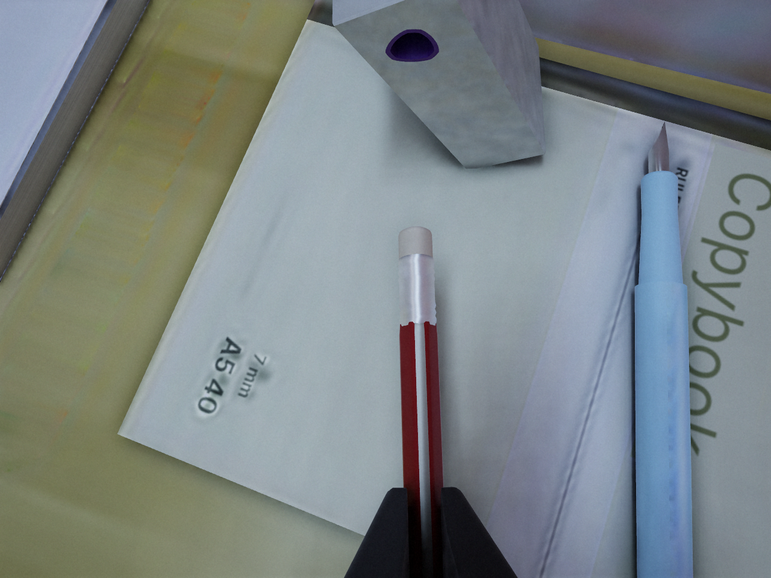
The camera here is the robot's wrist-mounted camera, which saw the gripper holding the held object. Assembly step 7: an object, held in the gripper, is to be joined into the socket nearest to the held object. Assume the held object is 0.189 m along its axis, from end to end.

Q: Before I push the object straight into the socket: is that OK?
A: No. Move the object 8.9 mm towards the camera. Then slide it straight in.
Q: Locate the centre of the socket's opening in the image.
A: (412,47)
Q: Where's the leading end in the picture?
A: (415,230)
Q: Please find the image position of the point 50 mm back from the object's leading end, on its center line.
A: (424,494)
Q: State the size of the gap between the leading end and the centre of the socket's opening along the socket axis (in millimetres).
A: 34.7 mm
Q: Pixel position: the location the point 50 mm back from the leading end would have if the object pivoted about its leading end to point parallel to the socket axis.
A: (419,495)
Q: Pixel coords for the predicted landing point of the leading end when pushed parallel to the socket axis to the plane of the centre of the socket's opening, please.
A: (412,73)
